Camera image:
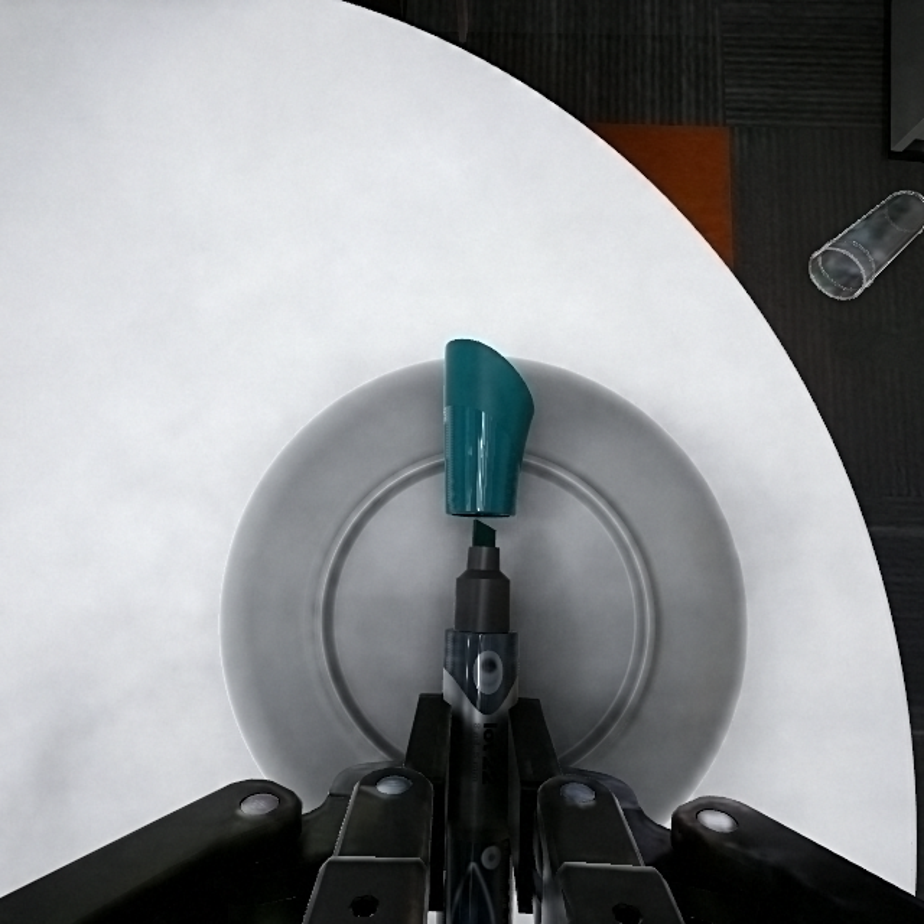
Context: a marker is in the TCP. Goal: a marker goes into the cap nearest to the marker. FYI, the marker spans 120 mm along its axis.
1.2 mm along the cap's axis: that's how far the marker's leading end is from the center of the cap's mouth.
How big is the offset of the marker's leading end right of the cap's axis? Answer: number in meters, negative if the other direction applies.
0.000

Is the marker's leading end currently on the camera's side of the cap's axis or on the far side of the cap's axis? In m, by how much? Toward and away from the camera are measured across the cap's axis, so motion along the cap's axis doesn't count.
Unclear from this view: somewhere between 0.007 m to the camera's side and 0.016 m to the far side. A closer look or another angle would help.
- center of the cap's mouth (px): (480, 515)
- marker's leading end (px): (481, 520)
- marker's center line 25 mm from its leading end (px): (478, 633)
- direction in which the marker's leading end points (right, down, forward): [0.03, -0.98, 0.19]
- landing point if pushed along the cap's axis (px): (481, 514)
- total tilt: 3°
